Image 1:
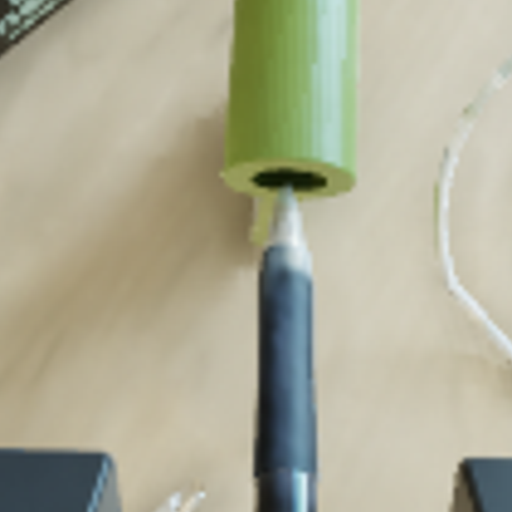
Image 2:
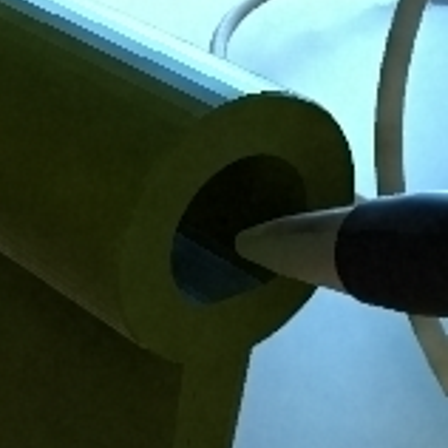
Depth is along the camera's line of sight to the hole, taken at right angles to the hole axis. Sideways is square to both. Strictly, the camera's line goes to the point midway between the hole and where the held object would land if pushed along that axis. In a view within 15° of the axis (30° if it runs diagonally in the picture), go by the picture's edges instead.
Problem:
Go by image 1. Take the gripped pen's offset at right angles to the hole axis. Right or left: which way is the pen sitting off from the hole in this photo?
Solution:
left

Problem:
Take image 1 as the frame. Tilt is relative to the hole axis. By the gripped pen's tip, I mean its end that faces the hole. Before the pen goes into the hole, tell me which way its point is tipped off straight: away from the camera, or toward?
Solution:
Away

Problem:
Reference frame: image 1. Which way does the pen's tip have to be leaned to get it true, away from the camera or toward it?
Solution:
Toward
